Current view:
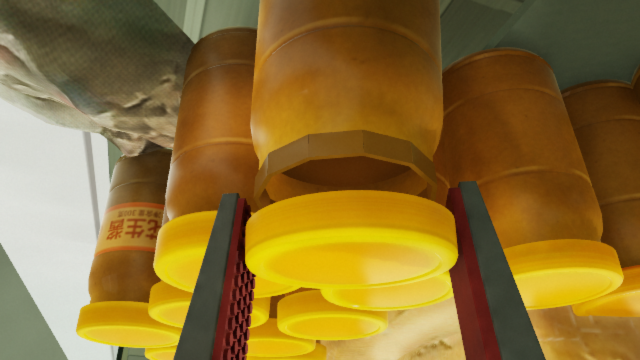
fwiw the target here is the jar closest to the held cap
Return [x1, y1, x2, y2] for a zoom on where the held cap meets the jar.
[140, 0, 500, 360]
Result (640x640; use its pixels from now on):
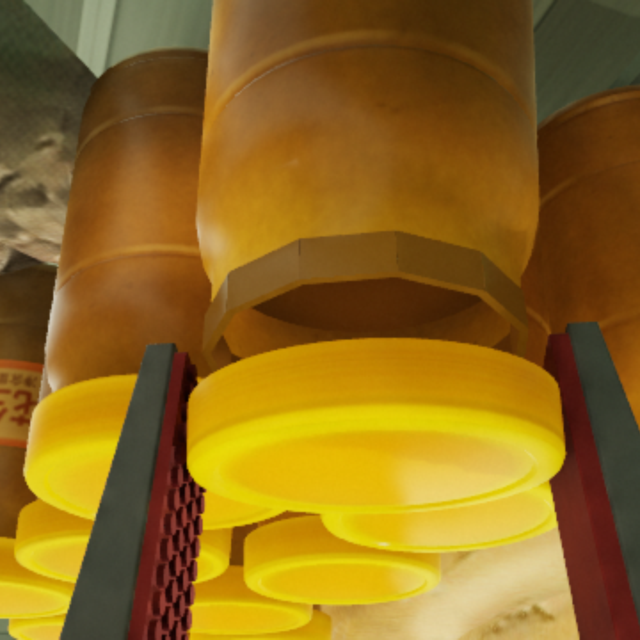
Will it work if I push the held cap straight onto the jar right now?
Not yet. Swing the held cap's back end 6° towards the camera, pivoting on its leading end. Shift the held cap 0.7 mm left and 4.1 mm towards the camera. Then push it straight on.
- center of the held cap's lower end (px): (372, 410)
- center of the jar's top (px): (365, 361)
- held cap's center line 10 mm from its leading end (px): (374, 471)
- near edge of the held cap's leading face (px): (369, 338)
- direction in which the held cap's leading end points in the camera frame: [-0.01, -0.91, 0.42]
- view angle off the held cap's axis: 71°
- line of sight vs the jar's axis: 62°
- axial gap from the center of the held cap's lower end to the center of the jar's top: 6.9 mm
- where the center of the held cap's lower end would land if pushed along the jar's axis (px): (370, 372)
